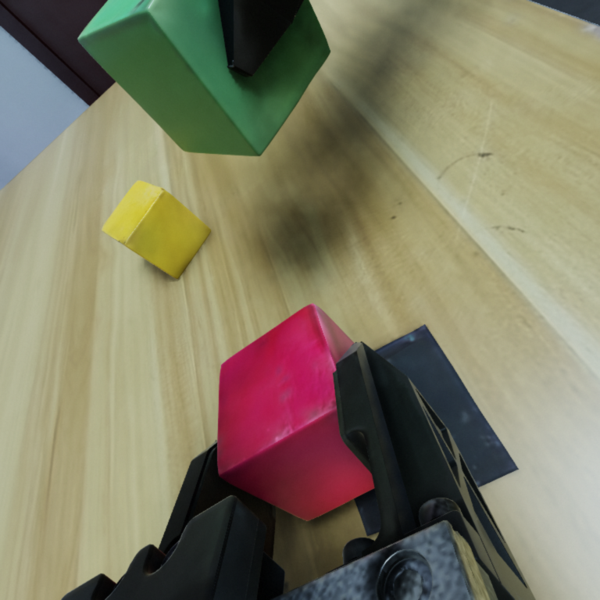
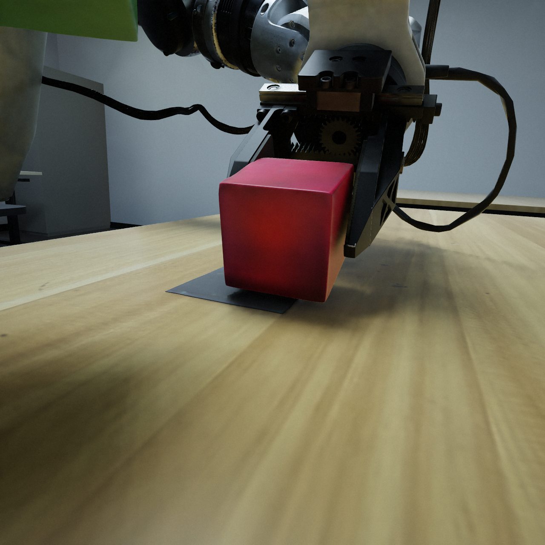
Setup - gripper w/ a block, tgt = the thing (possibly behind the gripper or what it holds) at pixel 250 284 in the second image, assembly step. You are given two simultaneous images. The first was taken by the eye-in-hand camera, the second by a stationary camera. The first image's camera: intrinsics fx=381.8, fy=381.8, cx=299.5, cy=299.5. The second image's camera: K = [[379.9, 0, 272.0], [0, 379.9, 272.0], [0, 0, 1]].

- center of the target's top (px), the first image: (397, 419)
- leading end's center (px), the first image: (346, 437)
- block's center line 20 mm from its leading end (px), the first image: (312, 411)
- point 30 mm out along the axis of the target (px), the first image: (364, 396)
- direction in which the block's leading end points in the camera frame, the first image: [0.58, 0.60, 0.54]
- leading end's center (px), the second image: (289, 270)
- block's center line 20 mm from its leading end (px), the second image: (289, 224)
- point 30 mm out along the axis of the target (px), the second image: (253, 213)
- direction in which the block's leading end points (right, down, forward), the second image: [0.02, 0.87, 0.49]
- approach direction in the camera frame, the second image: [-0.05, 0.97, 0.25]
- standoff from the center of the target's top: 8 mm
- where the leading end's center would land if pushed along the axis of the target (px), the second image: (288, 289)
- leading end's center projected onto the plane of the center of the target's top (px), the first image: (355, 442)

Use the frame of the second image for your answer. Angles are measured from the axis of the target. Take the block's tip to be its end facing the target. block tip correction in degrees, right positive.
-4

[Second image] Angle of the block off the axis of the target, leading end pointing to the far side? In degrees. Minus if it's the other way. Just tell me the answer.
+15

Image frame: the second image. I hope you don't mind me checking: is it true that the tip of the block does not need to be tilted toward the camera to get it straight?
No

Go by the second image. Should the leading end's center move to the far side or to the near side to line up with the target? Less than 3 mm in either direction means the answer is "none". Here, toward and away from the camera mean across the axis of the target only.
far side

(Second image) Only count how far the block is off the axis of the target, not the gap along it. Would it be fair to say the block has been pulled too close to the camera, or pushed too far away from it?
pulled
